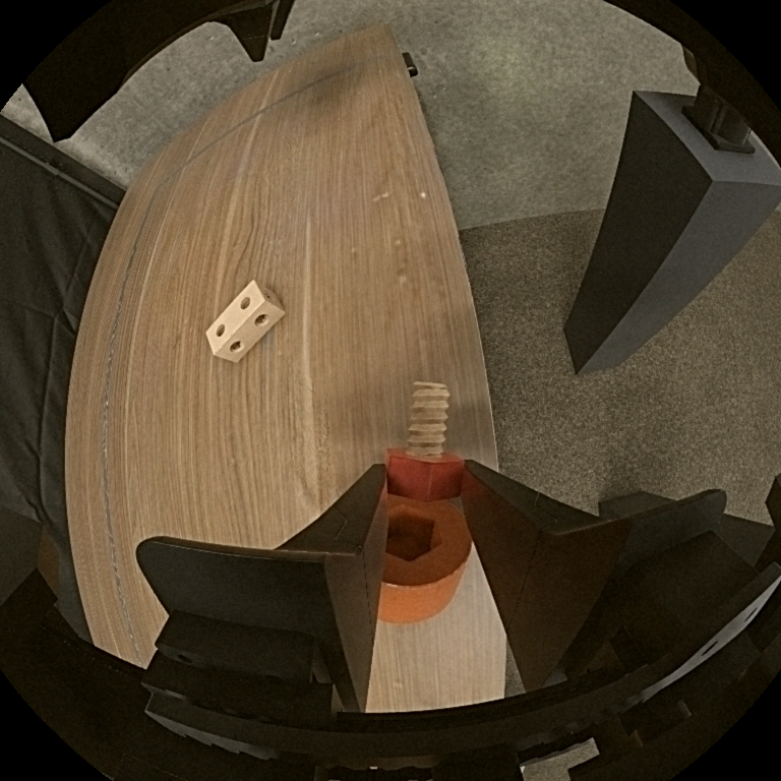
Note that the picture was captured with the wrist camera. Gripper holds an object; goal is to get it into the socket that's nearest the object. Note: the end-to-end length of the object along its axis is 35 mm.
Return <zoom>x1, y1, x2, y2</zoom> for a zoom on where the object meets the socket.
<zoom>220, 360, 630, 770</zoom>
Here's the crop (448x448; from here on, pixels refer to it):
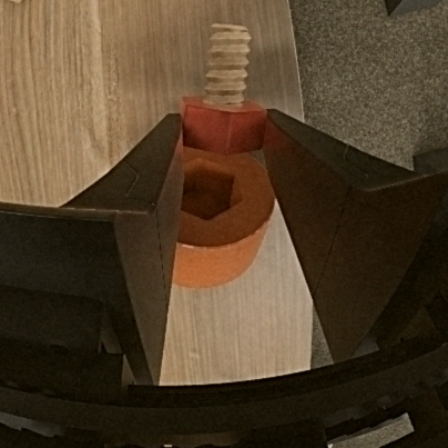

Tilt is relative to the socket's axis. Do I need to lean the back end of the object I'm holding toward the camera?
Yes.

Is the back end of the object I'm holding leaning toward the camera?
No.

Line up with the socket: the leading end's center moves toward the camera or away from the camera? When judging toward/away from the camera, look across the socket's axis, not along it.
Away

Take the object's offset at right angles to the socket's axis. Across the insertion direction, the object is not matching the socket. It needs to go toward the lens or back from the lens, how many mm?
Back from the lens, 11 mm.
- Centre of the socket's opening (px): [203, 186]
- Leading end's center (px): [218, 141]
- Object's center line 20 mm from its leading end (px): [226, 76]
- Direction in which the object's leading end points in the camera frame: [-0.10, 0.99, -0.01]
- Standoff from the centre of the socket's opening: 34 mm
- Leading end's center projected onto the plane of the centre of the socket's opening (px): [208, 209]
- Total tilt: 25 deg
